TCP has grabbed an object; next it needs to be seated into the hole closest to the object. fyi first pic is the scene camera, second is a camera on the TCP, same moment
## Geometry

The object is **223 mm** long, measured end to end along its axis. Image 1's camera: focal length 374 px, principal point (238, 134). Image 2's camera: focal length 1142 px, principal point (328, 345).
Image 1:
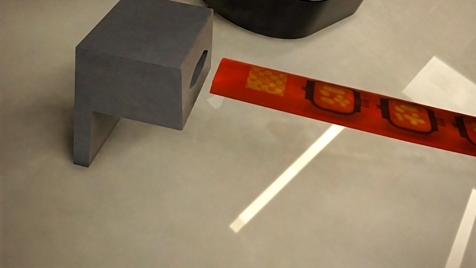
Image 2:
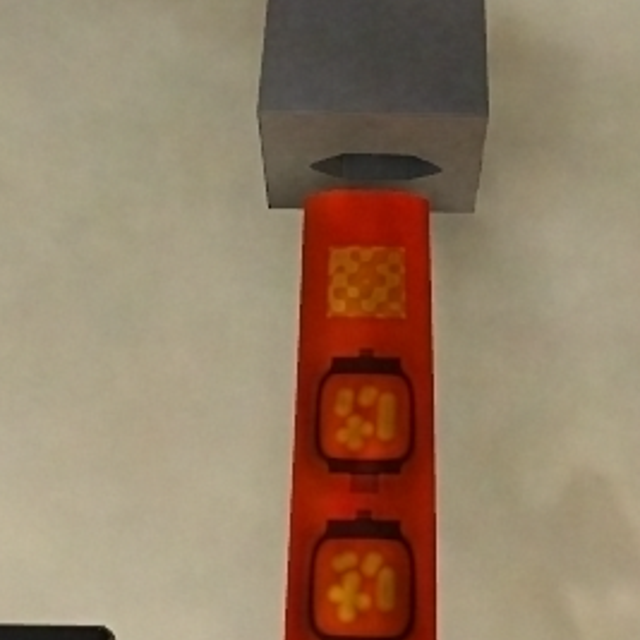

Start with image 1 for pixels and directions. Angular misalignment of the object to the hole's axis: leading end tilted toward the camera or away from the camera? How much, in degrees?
toward, 2°

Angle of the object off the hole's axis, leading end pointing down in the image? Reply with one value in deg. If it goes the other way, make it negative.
-2

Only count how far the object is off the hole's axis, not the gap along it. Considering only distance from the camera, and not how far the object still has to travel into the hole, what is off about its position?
It is too close to the camera

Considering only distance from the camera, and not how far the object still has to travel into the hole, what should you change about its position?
Move it farther from the camera

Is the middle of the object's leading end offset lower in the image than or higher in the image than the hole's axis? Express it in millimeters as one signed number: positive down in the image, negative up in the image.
+0.8

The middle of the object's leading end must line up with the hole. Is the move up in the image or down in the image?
up

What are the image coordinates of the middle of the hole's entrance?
(199, 67)

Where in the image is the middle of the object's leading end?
(216, 73)

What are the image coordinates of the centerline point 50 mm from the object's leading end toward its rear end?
(349, 105)

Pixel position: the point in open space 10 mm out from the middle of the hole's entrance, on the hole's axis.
(225, 73)

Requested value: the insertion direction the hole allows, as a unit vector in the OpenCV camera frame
[-0.97, -0.22, 0.08]

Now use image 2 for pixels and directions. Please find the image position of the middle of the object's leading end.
(366, 196)

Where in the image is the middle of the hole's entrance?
(376, 167)

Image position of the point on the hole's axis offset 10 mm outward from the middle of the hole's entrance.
(375, 211)

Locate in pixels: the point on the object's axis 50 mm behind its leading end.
(363, 460)

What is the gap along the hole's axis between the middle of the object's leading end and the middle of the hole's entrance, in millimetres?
7.0 mm

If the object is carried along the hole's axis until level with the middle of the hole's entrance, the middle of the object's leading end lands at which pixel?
(367, 165)

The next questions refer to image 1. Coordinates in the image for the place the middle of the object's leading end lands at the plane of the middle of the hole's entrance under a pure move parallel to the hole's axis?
(197, 69)

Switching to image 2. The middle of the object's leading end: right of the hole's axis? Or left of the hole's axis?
left

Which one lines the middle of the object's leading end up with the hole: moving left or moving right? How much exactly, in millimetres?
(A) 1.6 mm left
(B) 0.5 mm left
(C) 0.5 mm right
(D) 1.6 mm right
D
